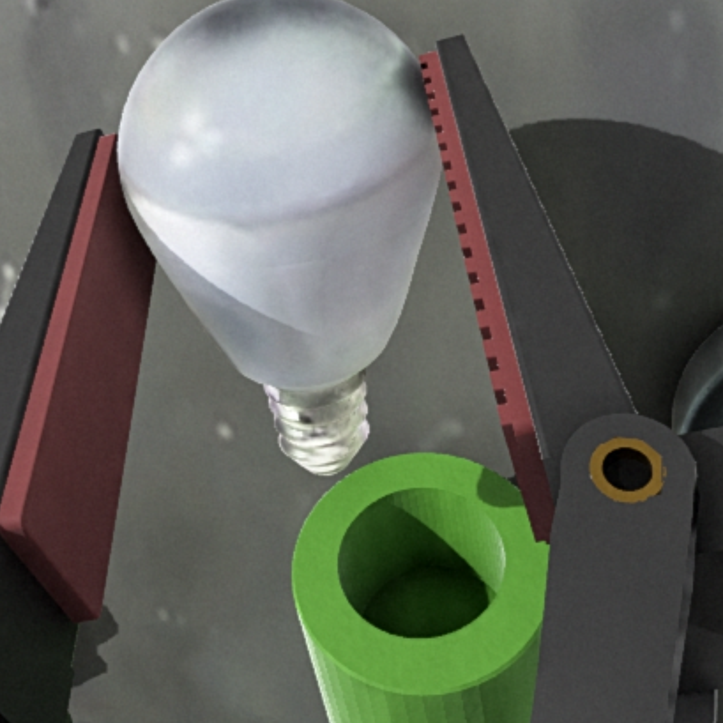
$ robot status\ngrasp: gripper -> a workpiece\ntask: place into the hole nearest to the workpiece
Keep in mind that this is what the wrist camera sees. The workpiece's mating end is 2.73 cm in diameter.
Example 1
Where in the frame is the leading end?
[328, 466]
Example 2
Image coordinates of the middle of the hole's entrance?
[419, 557]
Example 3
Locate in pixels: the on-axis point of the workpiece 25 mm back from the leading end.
[309, 343]
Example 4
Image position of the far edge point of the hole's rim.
[402, 488]
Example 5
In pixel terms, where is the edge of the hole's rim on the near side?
[440, 638]
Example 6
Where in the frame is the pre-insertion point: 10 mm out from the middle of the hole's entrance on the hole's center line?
[412, 522]
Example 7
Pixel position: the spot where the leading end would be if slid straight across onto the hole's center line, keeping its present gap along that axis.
[401, 465]
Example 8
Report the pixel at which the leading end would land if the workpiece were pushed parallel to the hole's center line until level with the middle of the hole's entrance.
[350, 556]
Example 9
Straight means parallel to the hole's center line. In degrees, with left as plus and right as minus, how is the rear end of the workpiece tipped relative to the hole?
-3.3°
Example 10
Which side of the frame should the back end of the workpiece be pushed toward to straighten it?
Left
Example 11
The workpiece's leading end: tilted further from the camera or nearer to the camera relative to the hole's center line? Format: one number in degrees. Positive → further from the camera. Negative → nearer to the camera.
-12.5
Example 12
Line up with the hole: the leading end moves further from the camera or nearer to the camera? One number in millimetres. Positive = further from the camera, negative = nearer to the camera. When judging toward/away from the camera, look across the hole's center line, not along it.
-3.3
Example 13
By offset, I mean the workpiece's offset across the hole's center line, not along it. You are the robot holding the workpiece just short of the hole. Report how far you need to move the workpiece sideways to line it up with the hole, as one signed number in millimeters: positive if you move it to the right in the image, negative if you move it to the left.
+12.9 mm
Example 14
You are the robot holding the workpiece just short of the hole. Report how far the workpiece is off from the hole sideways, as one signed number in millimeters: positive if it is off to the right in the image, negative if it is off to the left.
-12.9 mm
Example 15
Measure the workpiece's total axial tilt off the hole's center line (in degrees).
12.9
